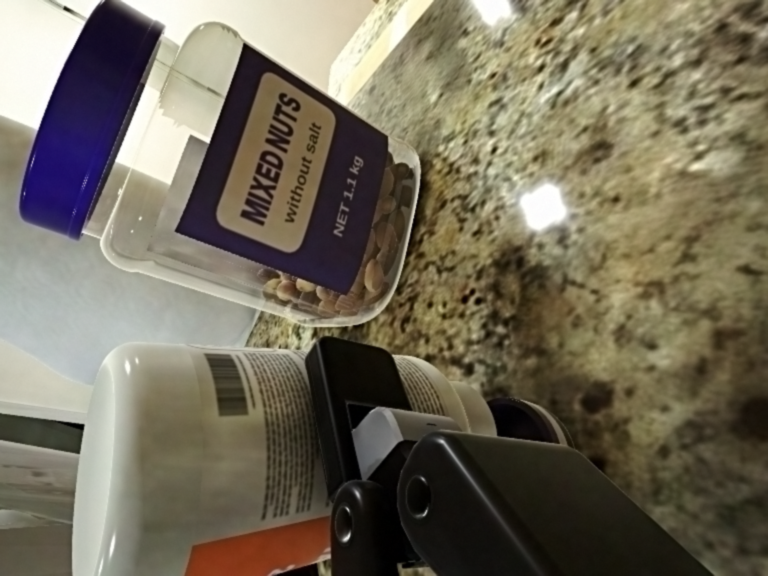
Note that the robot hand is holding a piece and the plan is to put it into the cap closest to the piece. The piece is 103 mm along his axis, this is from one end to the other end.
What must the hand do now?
Swing the piece's tail end 11° toward the top of the picture and 2° away from the viewer, pivoting on its leading end. Shift the piece 4.7 mm toward the bottom of the picture and 8.7 mm toward the viewer. Then guide it straight in.

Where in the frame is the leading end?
(454, 433)

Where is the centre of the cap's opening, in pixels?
(500, 456)

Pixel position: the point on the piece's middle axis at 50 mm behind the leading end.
(328, 447)

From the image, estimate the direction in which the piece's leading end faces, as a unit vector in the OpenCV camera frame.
[0.77, 0.13, 0.62]

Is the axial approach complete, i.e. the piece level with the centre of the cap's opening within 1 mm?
No

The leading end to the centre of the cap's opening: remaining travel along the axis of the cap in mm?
13.9 mm

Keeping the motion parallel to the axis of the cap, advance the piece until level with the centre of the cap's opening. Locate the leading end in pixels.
(481, 438)

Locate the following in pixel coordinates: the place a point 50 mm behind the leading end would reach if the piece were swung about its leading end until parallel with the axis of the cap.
(329, 408)

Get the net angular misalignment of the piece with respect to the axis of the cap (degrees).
11°
